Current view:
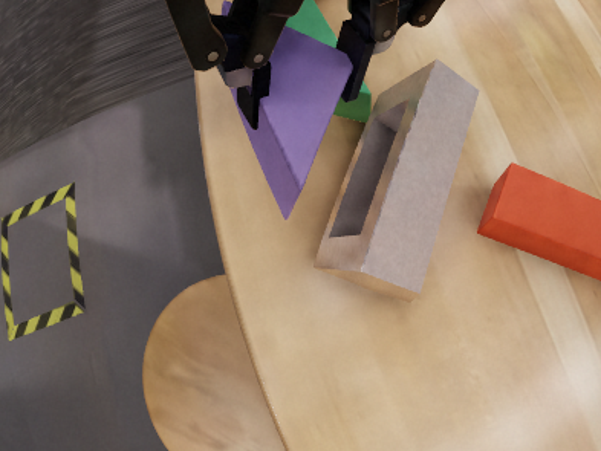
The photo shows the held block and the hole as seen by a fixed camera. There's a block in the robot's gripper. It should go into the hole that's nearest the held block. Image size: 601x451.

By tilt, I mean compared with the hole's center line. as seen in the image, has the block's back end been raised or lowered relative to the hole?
it's been lowered.

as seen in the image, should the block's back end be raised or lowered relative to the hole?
it should be raised.

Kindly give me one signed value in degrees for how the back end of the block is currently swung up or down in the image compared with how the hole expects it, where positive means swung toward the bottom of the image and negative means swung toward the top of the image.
+5°

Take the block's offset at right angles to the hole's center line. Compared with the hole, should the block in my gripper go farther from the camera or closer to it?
It should go farther from the camera.

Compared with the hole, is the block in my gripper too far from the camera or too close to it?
It's too close to the camera.

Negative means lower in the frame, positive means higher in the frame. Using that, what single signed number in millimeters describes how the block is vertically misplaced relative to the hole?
+2 mm

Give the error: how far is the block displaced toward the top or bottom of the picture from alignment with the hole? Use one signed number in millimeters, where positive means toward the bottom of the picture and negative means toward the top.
-2 mm

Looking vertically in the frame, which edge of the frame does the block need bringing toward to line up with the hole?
The bottom edge

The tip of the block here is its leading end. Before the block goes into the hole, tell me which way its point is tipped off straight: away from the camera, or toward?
Toward

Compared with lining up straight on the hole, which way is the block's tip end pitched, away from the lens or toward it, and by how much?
Toward the lens, 11°

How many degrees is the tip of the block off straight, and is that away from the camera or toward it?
11°, toward the camera
